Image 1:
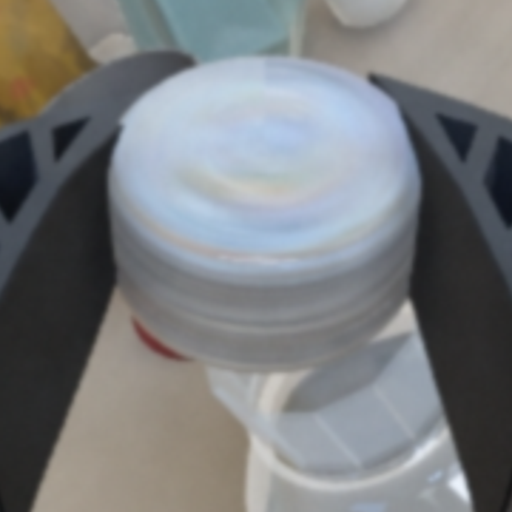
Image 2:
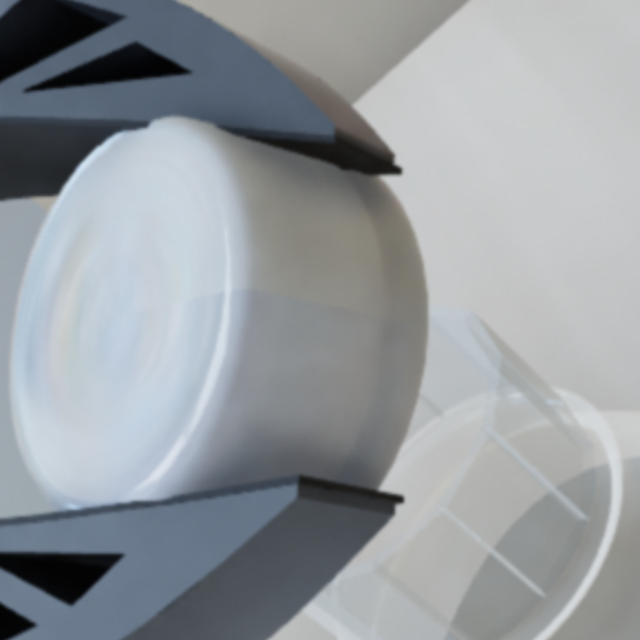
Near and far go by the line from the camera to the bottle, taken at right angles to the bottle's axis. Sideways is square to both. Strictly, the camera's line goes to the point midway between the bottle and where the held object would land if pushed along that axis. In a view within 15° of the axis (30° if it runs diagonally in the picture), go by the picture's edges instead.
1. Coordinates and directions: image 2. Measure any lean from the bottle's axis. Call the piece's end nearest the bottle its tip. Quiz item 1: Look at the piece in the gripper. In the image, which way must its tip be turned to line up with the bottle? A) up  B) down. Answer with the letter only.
B
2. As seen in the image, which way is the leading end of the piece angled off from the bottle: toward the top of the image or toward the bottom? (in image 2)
top
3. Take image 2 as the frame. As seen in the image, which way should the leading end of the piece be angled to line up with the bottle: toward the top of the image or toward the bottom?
bottom
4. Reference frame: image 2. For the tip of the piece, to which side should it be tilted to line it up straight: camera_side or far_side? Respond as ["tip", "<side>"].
["tip", "camera_side"]
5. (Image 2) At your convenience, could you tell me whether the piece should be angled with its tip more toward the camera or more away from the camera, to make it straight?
Toward
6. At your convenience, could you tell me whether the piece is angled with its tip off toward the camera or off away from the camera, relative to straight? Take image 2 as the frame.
Away
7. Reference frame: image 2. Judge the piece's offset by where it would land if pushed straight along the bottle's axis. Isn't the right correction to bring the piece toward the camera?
No
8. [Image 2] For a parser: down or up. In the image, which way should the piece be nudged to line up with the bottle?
down
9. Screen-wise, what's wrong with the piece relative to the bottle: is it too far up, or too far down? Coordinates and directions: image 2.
It's too far up on the screen.
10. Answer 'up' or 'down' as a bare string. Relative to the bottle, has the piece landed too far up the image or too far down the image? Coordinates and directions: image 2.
up
